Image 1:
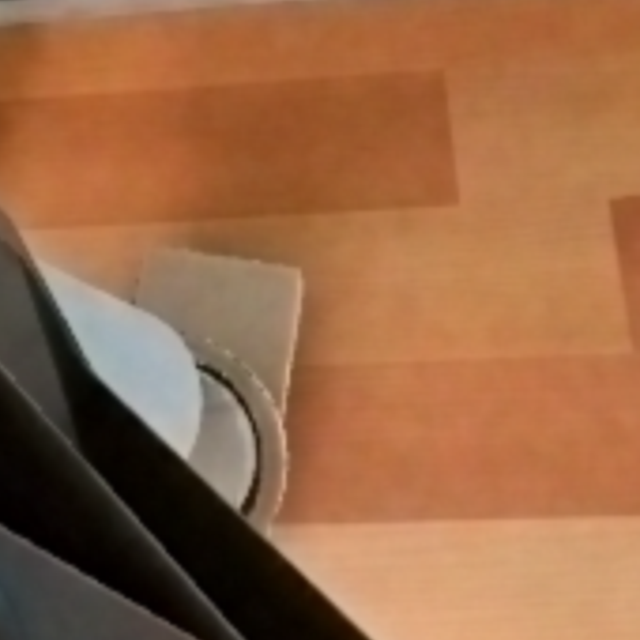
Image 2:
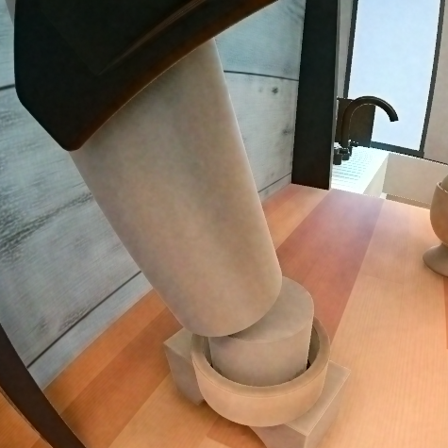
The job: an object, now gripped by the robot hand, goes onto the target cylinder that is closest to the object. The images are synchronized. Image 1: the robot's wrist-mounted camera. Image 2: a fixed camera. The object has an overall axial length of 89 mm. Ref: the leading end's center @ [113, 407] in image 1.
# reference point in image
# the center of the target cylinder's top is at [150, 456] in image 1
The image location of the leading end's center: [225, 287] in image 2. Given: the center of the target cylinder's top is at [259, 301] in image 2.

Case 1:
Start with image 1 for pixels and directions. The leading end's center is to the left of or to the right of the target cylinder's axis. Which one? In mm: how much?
Left, 4.7 mm
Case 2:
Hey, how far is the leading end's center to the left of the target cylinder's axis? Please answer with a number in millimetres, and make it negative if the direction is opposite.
4.7
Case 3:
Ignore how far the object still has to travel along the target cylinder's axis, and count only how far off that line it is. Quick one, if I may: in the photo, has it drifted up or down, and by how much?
Up, 6.9 mm
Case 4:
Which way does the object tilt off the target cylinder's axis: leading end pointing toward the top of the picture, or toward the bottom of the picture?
Down
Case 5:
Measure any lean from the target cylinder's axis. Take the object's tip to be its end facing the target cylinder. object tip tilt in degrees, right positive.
19
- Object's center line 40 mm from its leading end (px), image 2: [157, 139]
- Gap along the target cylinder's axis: 5.3 mm
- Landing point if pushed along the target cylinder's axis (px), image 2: [227, 304]
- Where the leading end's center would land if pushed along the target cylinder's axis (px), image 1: [119, 408]
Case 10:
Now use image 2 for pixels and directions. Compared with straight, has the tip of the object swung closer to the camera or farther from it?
farther
